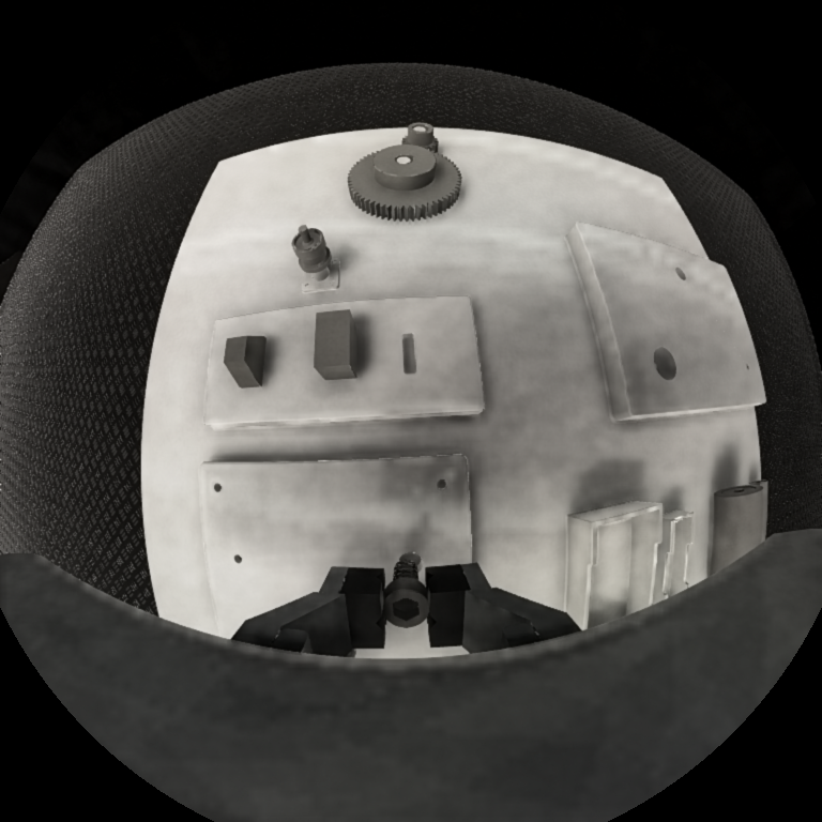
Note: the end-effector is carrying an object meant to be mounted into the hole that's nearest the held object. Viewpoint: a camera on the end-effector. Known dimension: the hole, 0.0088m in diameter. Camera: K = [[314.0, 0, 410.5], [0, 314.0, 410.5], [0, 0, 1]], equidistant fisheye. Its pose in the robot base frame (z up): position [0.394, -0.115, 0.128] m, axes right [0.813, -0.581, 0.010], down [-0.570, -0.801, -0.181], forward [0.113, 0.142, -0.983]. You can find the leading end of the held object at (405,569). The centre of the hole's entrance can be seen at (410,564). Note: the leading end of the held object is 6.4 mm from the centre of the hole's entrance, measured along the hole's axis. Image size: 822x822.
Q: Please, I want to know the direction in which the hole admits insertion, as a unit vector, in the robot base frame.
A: [0.00, 0.00, -1.00]

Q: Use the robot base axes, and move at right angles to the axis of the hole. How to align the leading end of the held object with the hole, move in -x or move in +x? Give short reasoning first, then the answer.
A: Move right ≈ 1.7 mm, along [0.81, -0.58, 0.00]
Move away from the camera ≈ 0.1 mm, along [-0.58, -0.81, 0.00]
x: 1.7 × 0.81 + 0.1 × -0.58 = 1.3 mm
=> +x

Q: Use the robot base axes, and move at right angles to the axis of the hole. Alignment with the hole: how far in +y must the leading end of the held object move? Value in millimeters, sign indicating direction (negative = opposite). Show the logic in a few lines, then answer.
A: Move right ≈ 1.7 mm, along [0.81, -0.58, 0.00]
Move away from the camera ≈ 0.1 mm, along [-0.58, -0.81, 0.00]
y: 1.7 × -0.58 + 0.1 × -0.81 = -1.1 mm
=> -1.1

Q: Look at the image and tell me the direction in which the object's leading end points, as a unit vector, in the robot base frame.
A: [0.04, 0.07, -1.00]

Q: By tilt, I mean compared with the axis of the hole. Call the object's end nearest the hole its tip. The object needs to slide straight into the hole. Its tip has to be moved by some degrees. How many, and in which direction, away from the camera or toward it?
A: 5 degrees, away from the camera.

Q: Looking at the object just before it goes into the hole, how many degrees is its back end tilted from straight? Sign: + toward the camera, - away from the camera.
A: -5°

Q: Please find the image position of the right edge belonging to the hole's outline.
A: (422,563)

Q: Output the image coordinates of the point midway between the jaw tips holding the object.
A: (405,586)

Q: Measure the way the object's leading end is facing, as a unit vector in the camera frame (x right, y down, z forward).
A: [-0.02, 0.10, 1.00]

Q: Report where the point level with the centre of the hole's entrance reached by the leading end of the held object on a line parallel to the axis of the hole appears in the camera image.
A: (405,563)

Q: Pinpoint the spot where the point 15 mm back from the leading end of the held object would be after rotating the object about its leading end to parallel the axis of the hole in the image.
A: (405,584)
